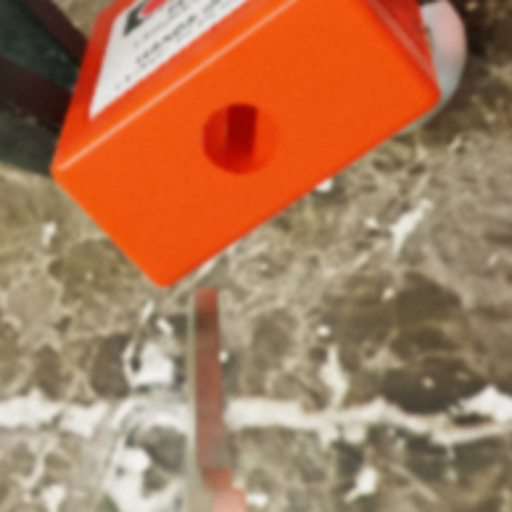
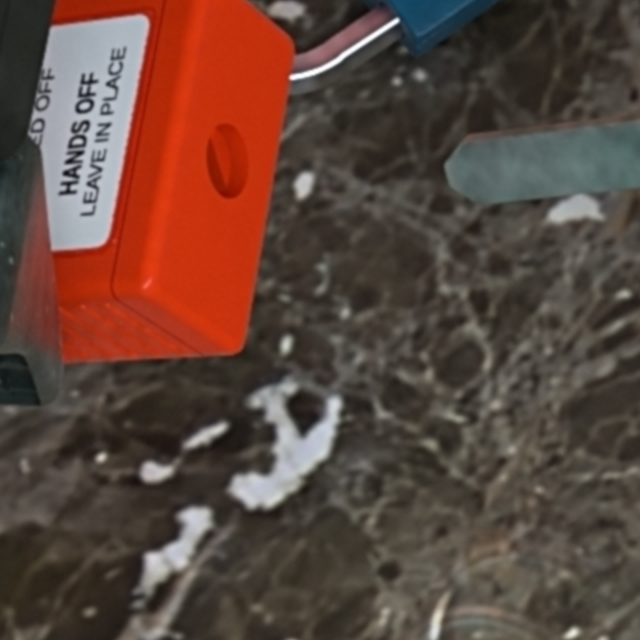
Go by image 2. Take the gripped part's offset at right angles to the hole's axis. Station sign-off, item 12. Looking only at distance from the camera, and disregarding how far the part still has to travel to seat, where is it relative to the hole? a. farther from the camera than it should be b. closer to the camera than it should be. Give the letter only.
b

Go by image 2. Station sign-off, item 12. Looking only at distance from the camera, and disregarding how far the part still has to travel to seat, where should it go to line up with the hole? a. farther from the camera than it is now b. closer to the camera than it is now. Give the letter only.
a

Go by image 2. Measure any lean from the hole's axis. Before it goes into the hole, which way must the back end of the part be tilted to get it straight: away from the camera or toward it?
The back end must be tilted 3° toward the camera.

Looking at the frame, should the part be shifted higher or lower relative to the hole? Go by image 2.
Higher

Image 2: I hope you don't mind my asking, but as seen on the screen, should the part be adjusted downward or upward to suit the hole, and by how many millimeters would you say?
Upward, 3.4 mm

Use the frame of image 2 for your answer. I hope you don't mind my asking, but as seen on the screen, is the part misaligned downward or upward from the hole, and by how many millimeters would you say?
Downward, 3.4 mm
